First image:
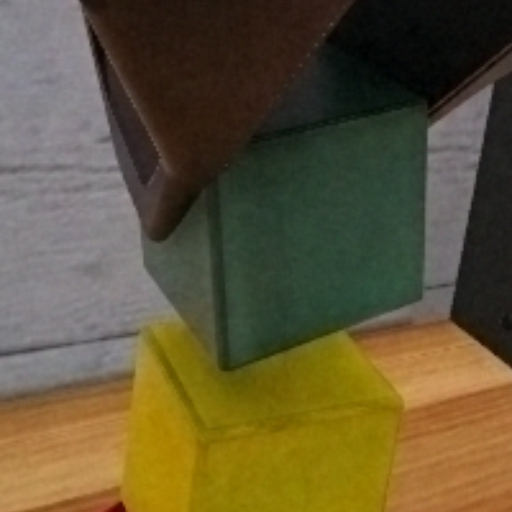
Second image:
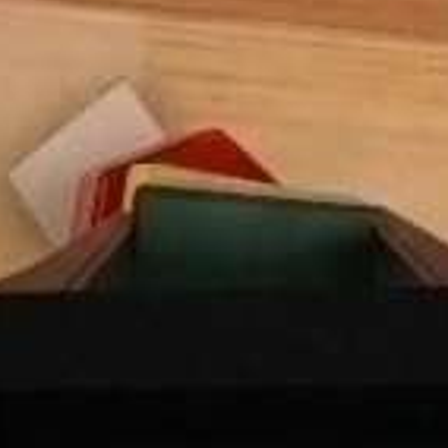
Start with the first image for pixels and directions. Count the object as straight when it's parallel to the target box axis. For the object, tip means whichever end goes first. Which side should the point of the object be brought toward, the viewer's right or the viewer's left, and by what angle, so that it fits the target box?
The viewer's left, 9°
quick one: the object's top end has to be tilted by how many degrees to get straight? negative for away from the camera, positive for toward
-8°
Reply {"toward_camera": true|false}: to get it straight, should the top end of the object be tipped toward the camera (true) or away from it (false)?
{"toward_camera": false}
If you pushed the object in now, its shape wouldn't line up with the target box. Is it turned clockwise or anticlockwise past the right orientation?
It's turned anticlockwise past it.
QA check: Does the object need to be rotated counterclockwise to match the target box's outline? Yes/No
No
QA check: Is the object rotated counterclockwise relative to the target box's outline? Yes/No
Yes
